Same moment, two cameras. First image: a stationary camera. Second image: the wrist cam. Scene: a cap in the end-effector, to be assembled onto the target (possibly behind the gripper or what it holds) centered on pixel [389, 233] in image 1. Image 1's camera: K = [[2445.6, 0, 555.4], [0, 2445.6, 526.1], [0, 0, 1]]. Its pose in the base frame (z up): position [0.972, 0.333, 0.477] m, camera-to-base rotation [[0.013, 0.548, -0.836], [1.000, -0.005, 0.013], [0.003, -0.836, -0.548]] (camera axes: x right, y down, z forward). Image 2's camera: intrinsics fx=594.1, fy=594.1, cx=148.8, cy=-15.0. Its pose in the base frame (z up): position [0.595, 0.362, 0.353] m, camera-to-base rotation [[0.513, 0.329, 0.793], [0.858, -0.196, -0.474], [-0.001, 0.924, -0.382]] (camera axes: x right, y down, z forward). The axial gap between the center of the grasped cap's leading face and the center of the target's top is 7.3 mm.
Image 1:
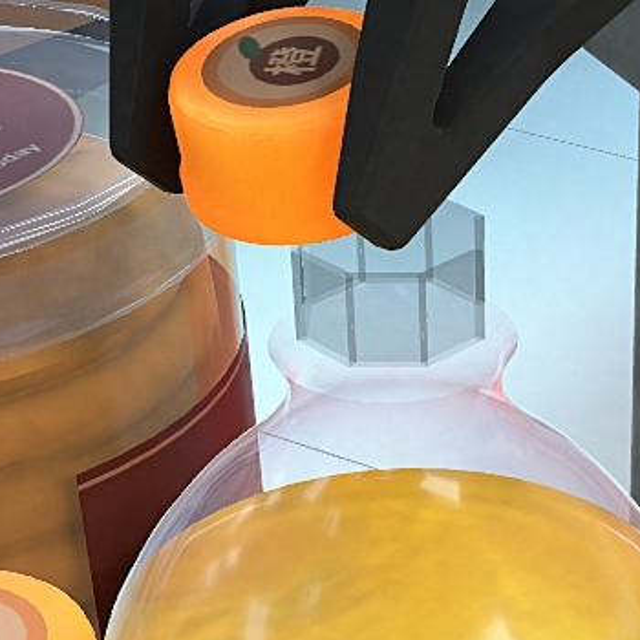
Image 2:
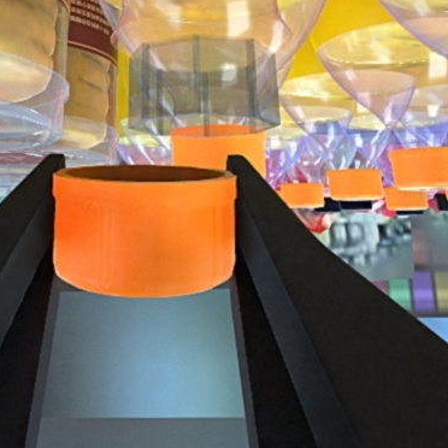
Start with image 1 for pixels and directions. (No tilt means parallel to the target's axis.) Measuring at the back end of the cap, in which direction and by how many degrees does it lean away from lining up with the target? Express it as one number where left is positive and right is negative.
+7°
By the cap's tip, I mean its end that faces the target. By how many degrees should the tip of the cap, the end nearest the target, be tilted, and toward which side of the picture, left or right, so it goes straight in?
7° to the left
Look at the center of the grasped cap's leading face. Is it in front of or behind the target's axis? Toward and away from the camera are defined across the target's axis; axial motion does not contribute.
behind
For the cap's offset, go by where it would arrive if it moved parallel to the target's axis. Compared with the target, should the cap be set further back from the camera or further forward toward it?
Further forward
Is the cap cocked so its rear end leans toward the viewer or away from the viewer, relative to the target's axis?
toward
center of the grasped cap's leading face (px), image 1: [308, 172]
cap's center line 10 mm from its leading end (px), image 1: [294, 105]
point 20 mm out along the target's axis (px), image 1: [383, 87]
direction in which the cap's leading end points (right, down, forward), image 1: [0.10, 0.74, 0.67]
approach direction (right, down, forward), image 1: [0.00, 0.84, 0.55]
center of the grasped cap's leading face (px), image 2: [145, 172]
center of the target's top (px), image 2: [203, 126]
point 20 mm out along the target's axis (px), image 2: [207, 253]
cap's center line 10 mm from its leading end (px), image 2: [144, 234]
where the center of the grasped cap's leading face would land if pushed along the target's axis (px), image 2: [145, 129]
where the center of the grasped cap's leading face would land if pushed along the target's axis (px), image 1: [311, 224]
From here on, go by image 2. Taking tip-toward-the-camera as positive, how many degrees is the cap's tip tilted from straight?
11 degrees
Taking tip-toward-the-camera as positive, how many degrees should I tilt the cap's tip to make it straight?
-11 degrees
